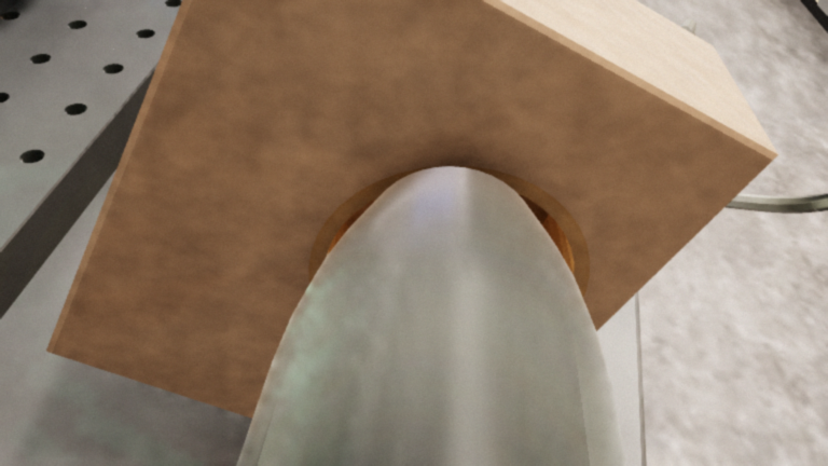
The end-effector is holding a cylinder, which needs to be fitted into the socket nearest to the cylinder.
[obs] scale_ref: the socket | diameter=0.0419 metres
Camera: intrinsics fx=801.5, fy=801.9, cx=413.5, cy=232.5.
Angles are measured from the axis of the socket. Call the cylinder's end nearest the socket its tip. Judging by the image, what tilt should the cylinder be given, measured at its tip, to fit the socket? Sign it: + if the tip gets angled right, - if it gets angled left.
-4°

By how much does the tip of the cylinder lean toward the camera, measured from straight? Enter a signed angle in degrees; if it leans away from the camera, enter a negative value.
-7°

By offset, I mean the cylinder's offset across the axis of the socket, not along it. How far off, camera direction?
15 mm too close to the camera.

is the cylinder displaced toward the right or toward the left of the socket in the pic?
toward the right
